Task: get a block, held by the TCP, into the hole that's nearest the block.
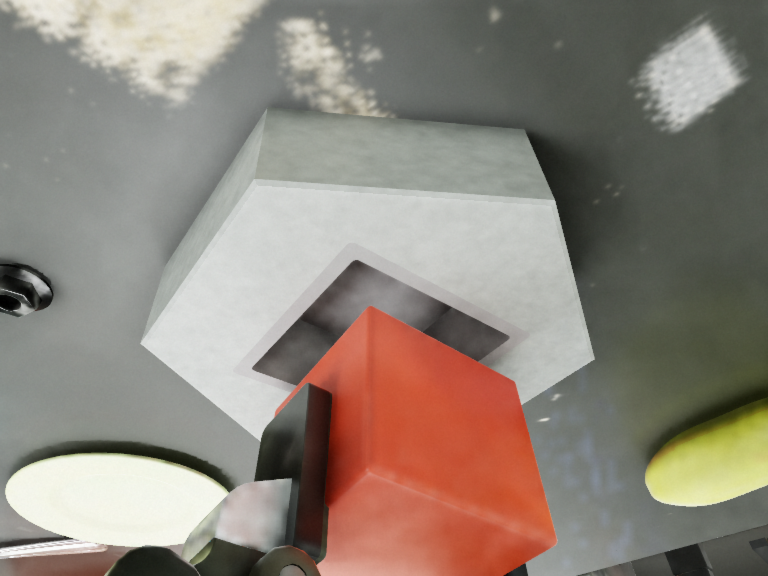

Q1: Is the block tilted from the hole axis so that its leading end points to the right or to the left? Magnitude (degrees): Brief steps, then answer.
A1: Leading end at [393, 395]
30 mm back along its center line: [396, 497]
If it were straight, that would be at [401, 506]
The difference has a component of 4.1 px to the left
At about 4.39 px/mm, that's 4.1 / 4.39 = 0.9 mm
Its rear end leans asin(0.9 / 30) = 2° that way, so its leading end points to the right
=> Right, 2 deg
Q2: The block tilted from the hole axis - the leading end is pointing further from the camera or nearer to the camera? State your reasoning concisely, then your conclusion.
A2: If it were straight, the block would be seen about 57° from end-on
It's seen about 49° from end-on
Its rear end leans 57 - 49 = 8° nearer to the camera, so its leading end points further from the camera
=> Further
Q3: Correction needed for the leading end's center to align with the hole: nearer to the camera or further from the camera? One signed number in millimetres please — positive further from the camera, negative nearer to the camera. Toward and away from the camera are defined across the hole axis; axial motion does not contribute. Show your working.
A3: Leading end at [393, 395], hole at [379, 353]
Gap along the axis ≈ 5.4 mm
Pushed straight in, it lands at [391, 378]
Its miss has a component of 25.6 px further from the camera
Scale that way ≈ 2.22 px/mm
Offset = 25.6 / 2.22 = 11.5 mm
=> -11.5
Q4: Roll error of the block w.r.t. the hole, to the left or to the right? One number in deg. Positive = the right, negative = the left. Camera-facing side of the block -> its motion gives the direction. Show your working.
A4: Across its leading end, its midline runs from [317, 360] to [460, 426]
Matched to the hole, that would run from [319, 358] to [458, 427]
So it's rolled about 1° to the left
=> -1
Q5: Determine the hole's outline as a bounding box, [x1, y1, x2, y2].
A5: [250, 258, 511, 421]
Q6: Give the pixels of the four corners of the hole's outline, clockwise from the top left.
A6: [355, 258], [511, 337], [396, 421], [250, 369]
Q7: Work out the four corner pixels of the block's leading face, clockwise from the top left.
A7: [369, 302], [516, 380], [411, 466], [274, 409]
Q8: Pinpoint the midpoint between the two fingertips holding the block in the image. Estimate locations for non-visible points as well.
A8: [387, 443]
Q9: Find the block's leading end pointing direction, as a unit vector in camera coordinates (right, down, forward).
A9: [-0.01, -0.62, 0.79]
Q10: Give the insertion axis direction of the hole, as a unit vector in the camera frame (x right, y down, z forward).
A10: [-0.05, -0.72, 0.69]
